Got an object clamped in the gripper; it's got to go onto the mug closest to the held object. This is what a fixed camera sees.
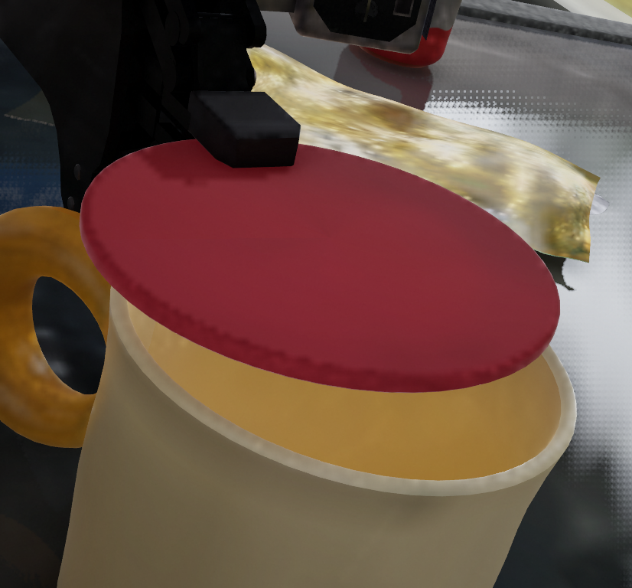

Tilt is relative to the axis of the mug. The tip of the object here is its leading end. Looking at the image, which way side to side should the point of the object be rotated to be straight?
Left
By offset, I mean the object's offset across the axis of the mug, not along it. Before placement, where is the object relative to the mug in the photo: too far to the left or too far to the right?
It's too far to the left.
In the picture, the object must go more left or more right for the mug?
More right
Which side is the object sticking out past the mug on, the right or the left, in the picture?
left
